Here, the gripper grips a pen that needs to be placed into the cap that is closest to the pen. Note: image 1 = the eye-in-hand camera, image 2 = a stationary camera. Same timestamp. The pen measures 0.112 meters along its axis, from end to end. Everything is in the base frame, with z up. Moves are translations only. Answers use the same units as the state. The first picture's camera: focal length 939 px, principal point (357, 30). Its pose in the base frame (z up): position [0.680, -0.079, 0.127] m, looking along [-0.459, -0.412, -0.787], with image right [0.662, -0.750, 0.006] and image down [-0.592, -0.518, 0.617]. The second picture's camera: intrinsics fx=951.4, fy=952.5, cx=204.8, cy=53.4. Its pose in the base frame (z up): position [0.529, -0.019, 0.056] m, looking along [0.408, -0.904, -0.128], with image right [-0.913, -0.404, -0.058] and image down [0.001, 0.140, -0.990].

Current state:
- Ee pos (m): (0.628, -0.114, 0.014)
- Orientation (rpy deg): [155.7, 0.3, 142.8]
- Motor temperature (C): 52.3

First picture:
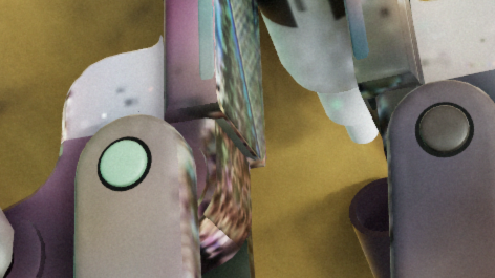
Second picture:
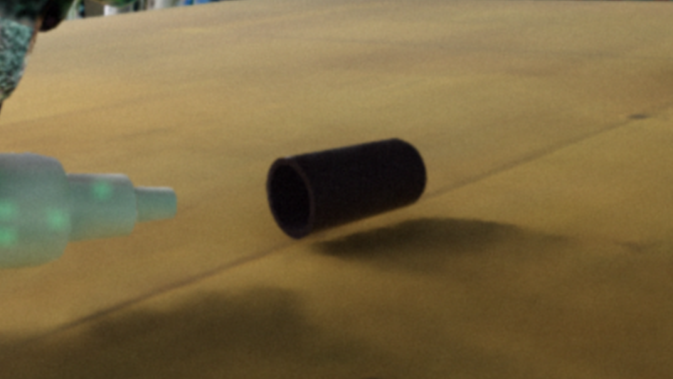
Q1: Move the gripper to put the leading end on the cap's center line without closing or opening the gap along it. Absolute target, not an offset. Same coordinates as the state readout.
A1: (0.627, -0.113, 0.011)
